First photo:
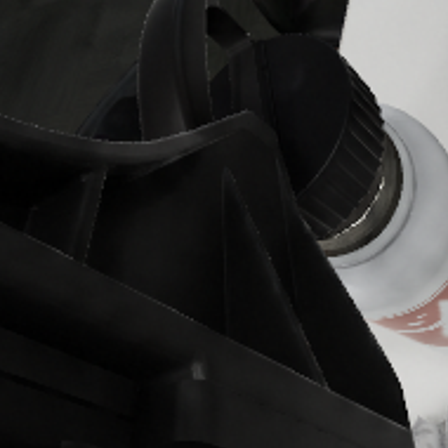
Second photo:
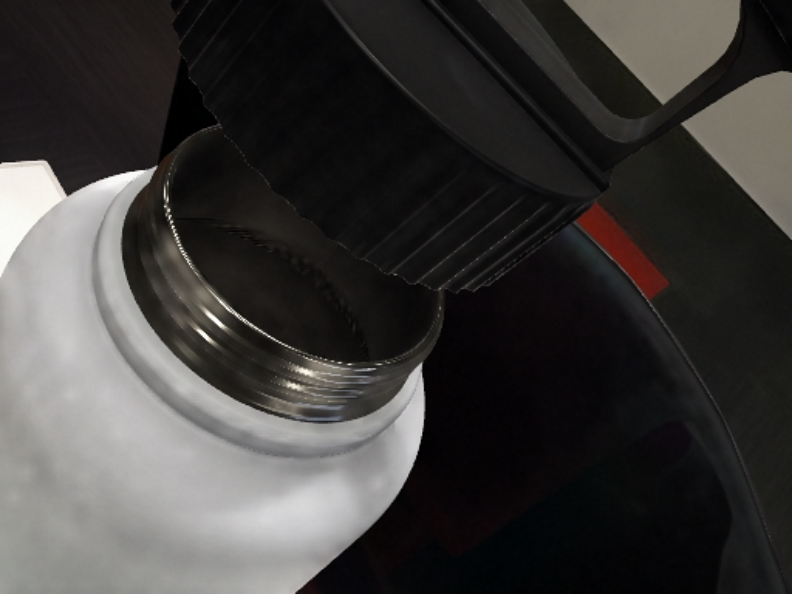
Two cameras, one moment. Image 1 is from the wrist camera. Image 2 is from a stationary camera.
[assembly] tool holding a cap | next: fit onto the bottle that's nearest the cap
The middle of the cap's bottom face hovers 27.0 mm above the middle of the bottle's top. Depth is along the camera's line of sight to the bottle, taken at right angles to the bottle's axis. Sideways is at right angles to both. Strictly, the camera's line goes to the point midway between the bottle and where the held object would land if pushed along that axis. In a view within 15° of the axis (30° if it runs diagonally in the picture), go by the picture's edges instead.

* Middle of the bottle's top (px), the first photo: (313,166)
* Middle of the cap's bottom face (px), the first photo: (294,150)
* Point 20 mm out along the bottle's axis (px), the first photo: (290,147)
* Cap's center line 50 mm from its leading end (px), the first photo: (201,76)
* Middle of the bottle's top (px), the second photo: (314,235)
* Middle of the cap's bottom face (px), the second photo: (357,117)
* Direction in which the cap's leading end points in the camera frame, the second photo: [-0.65, 0.56, 0.52]
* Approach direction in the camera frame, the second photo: [-0.53, 0.59, 0.61]
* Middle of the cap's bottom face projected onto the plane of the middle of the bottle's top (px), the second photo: (281,224)
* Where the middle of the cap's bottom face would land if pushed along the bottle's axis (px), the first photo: (325,176)
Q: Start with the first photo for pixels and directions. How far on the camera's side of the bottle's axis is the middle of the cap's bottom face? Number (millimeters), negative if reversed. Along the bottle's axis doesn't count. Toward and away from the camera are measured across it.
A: 7
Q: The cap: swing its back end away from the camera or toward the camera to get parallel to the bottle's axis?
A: Toward
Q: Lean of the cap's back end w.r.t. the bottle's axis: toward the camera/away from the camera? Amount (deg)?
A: Away, 9°
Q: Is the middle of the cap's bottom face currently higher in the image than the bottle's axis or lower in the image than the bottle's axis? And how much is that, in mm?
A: 0 mm
